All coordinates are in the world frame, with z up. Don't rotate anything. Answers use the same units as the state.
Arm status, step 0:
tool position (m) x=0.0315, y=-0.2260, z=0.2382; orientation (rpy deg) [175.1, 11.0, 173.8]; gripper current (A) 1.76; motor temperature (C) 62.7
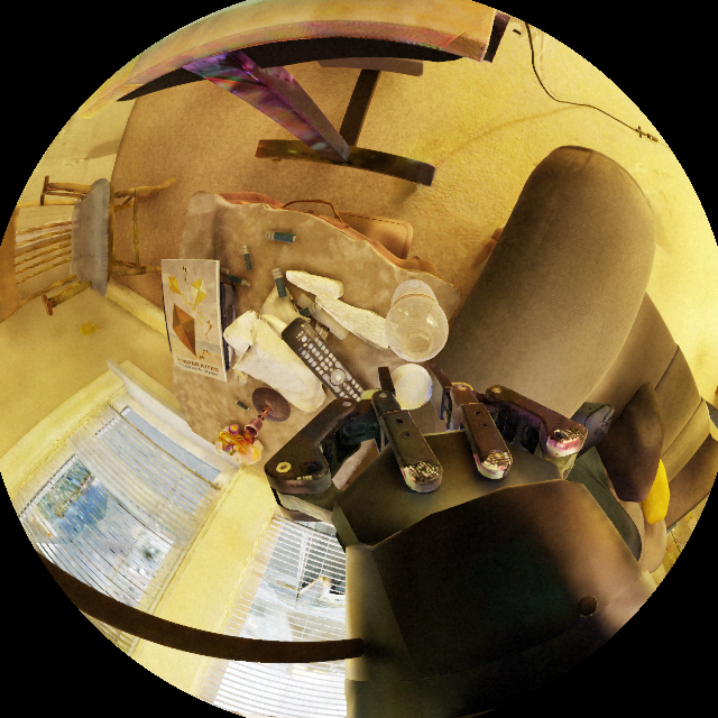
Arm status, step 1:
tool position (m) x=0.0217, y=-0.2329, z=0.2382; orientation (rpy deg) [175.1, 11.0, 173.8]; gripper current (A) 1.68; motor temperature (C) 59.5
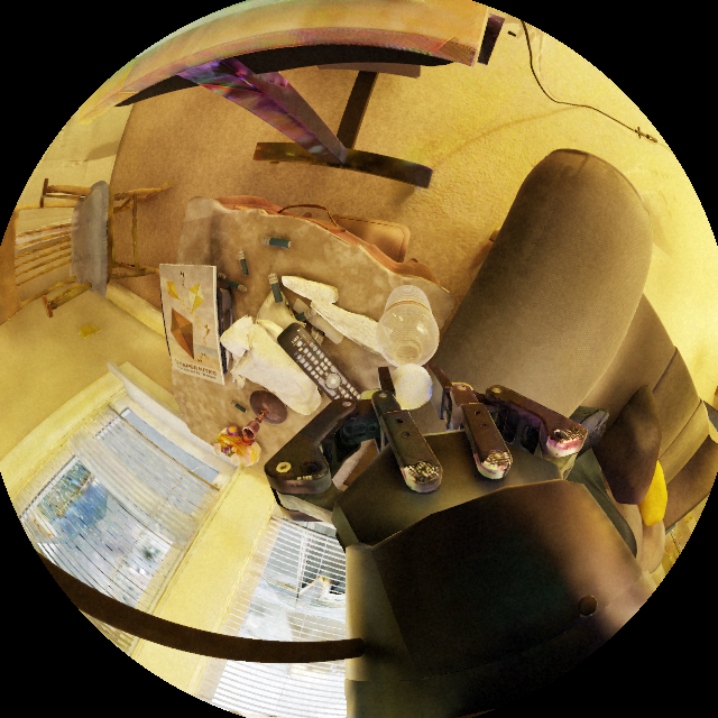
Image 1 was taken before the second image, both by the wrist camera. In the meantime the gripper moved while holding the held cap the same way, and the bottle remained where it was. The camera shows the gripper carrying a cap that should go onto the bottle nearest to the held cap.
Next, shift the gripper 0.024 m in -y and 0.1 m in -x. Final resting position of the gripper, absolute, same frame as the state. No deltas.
x=-0.0783, y=-0.2569, z=0.2382
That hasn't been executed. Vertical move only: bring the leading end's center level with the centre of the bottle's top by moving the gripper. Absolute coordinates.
x=0.0217, y=-0.2329, z=0.1842
